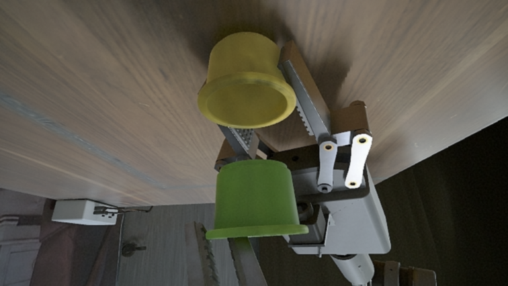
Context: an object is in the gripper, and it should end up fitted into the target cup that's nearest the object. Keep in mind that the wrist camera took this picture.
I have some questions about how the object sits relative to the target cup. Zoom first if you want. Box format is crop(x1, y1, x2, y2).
crop(150, 10, 380, 240)
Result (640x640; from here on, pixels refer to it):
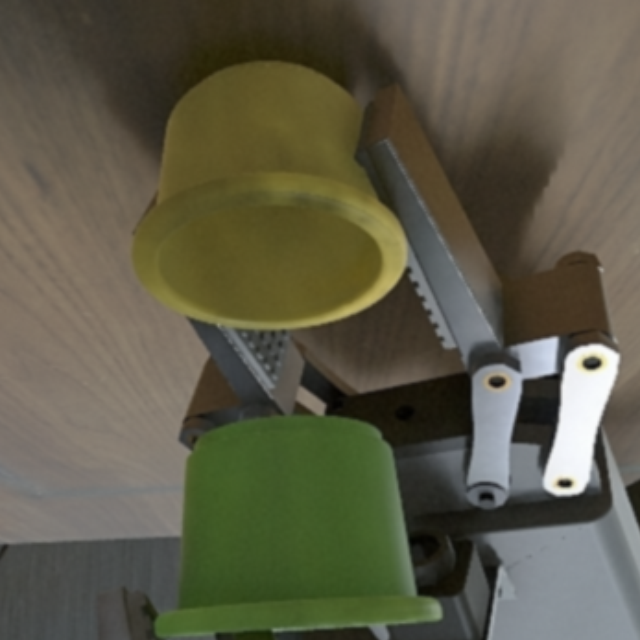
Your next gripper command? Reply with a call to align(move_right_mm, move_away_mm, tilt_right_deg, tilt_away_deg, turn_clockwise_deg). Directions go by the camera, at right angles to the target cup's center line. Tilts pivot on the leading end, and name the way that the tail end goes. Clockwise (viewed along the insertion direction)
align(-2.3, -8.6, -1, -1, 0)
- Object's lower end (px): (288, 442)
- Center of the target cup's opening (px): (269, 272)
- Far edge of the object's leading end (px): (288, 463)
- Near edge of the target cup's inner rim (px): (266, 205)
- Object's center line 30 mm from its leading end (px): (297, 603)
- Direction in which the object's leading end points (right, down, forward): [-0.06, -0.93, 0.36]
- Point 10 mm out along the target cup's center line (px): (271, 316)
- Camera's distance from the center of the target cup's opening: 14.2 cm
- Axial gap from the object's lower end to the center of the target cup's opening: 33.2 mm
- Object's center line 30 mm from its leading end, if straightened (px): (295, 603)
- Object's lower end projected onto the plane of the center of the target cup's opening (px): (281, 292)
